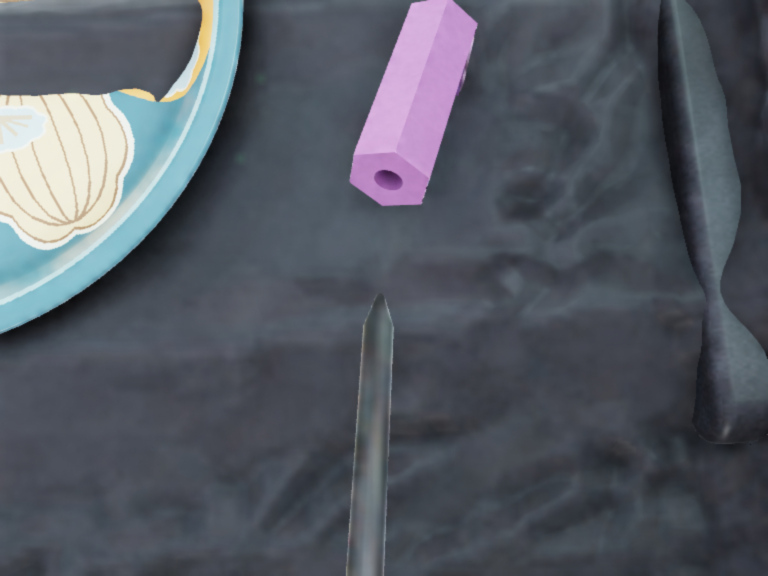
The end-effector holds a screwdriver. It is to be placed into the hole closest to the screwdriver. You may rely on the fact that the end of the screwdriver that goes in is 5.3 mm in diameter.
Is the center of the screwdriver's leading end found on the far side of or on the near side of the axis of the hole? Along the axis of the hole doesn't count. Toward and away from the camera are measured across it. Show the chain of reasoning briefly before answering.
Leading end at [380, 295], hole at [388, 180]
Gap along the axis ≈ 28.9 mm
Pushed straight in, it lands at [418, 176]
Its miss has a component of 13.3 px to the near side
Scale that way ≈ 3.08 px/mm
Offset = 13.3 / 3.08 = 4.3 mm
Answer: Near side
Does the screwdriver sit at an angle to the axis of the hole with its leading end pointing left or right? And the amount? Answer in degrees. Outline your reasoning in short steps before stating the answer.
Leading end at [380, 295]
30 mm back along its center line: [371, 448]
If it were straight, that would be at [331, 449]
The difference has a component of 37.2 px right
At about 6.26 px/mm, that's 37.2 / 6.26 = 5.9 mm
Its rear end leans asin(5.9 / 30) = 11° that way, so its leading end points left
Answer: Left, 11°
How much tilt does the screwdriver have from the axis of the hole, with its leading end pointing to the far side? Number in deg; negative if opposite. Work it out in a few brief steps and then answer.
If it were straight, the screwdriver would be seen about 61° from end-on
It's seen about 53° from end-on
Its rear end leans 61 - 53 = 8° to the near side, so its leading end points to the far side
Answer: 8
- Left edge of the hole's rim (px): [374, 175]
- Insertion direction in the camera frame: [0.26, -0.83, 0.50]
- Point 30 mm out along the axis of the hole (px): [346, 301]
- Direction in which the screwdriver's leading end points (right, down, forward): [0.04, -0.80, 0.61]
